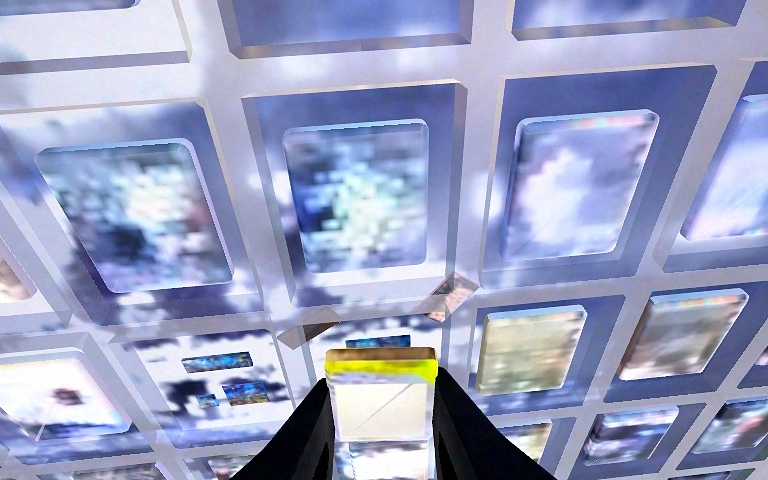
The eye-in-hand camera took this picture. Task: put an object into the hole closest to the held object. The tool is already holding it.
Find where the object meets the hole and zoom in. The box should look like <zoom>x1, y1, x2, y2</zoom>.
<zoom>220, 190, 500, 470</zoom>
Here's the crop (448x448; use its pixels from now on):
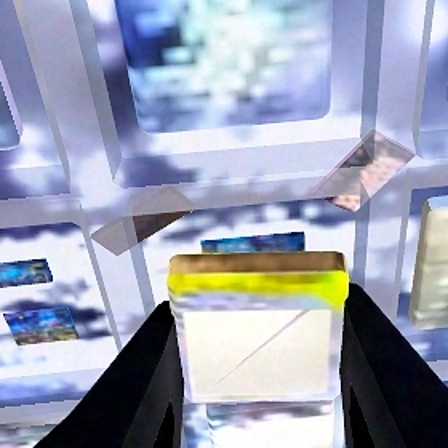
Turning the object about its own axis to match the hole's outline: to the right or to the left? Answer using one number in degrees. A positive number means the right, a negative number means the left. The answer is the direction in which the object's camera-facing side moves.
-1
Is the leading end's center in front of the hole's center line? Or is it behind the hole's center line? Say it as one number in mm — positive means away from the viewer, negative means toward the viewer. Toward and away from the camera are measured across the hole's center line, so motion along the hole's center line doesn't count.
-0.6
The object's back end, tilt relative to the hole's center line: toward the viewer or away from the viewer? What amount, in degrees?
2° toward
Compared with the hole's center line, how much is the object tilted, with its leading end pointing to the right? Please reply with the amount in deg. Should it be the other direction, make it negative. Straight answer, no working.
5
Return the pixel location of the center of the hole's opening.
x=255, y=302
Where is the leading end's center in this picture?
x=260, y=317
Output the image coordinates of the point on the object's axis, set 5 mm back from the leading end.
x=260, y=344
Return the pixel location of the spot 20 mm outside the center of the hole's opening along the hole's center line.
x=266, y=423
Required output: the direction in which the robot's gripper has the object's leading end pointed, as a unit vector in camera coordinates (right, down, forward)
[0.00, -0.56, 0.83]
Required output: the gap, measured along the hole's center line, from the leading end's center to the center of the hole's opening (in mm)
3.2
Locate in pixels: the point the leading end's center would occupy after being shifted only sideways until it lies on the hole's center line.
x=256, y=319
